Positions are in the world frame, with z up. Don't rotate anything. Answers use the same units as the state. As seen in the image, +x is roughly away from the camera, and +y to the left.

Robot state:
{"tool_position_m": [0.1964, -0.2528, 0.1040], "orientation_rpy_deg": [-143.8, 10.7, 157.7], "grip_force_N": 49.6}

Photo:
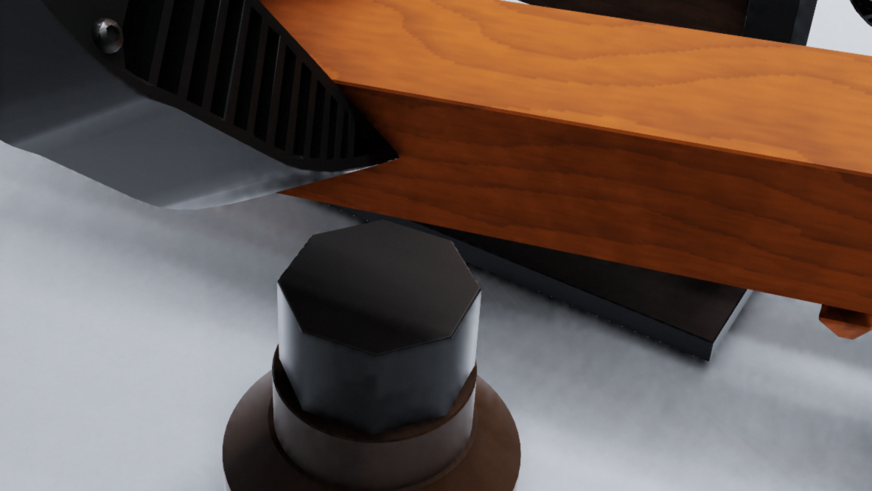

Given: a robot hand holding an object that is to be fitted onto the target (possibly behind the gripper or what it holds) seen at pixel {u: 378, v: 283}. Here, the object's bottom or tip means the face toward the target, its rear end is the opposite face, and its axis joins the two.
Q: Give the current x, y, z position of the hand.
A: [0.1964, -0.2528, 0.1040]
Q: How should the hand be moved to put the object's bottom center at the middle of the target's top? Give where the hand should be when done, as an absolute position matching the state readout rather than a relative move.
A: [0.1981, -0.2535, 0.0917]
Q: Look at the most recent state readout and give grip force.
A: 49.6 N
